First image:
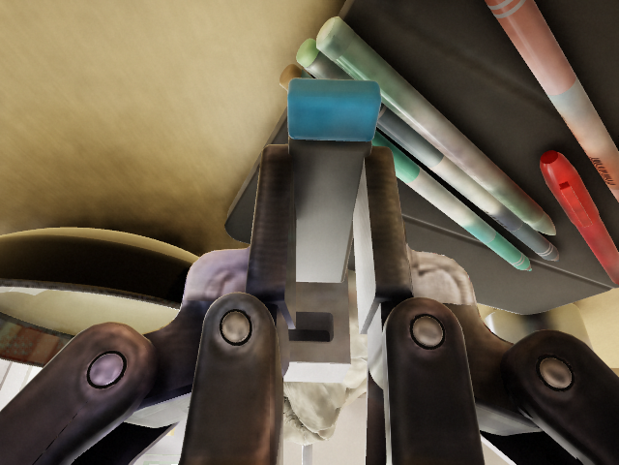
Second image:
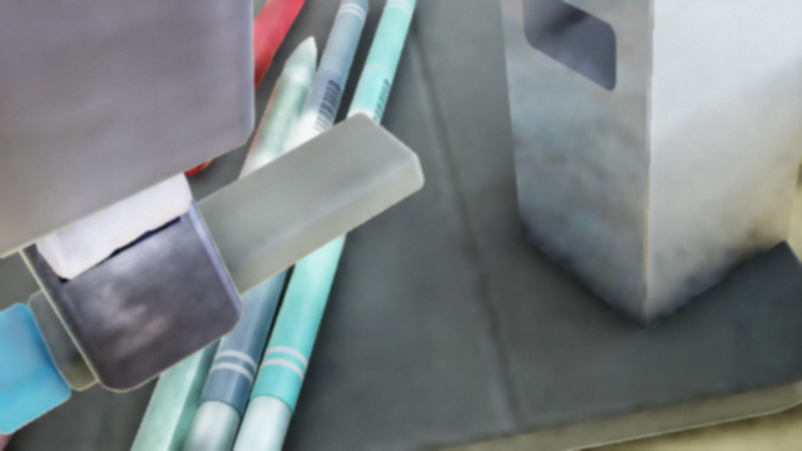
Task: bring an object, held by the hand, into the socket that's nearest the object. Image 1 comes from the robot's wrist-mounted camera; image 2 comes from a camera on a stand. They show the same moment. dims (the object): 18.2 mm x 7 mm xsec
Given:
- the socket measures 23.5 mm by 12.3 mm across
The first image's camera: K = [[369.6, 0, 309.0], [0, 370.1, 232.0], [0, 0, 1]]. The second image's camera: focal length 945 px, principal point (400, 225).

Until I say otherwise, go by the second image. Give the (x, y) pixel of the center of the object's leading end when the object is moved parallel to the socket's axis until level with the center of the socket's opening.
(553, 65)

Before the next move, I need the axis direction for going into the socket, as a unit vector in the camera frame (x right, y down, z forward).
[0.83, -0.45, 0.33]

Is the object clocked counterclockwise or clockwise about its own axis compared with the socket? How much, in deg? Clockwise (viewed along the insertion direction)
0 deg

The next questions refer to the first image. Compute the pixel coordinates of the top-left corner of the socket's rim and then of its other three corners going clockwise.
(277, 310), (333, 312), (333, 342), (275, 340)

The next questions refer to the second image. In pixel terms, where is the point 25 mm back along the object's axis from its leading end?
(261, 222)

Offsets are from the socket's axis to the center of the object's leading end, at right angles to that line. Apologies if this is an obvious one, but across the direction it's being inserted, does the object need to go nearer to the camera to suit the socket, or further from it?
nearer

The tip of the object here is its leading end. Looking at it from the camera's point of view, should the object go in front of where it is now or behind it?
front

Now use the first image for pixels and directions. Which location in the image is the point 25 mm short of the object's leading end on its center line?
(321, 231)

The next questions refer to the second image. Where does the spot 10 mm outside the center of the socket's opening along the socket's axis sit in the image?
(519, 59)

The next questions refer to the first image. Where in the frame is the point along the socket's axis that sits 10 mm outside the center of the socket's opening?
(305, 318)

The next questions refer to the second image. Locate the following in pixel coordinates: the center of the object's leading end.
(394, 145)

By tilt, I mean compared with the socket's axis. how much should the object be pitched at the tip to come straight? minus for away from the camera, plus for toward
-3°

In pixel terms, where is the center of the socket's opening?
(567, 35)

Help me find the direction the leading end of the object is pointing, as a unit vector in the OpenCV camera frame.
[0.82, -0.50, 0.27]

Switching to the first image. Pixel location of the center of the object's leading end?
(317, 274)

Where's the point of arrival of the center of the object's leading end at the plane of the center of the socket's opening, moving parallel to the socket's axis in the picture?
(314, 308)

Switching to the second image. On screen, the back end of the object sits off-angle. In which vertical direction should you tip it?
Up

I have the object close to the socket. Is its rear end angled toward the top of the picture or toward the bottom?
Bottom

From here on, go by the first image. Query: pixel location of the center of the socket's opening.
(305, 326)
